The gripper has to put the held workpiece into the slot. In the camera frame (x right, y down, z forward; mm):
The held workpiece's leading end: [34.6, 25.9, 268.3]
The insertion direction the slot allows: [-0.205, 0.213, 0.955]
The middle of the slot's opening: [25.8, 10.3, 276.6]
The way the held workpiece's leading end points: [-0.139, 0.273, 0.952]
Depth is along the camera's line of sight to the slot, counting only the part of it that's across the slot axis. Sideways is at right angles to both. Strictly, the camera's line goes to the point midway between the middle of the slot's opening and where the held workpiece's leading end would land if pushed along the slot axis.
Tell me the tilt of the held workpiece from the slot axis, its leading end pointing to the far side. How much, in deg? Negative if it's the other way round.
1.9

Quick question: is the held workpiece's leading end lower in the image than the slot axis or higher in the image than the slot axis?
lower

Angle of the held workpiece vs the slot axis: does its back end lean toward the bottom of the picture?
no
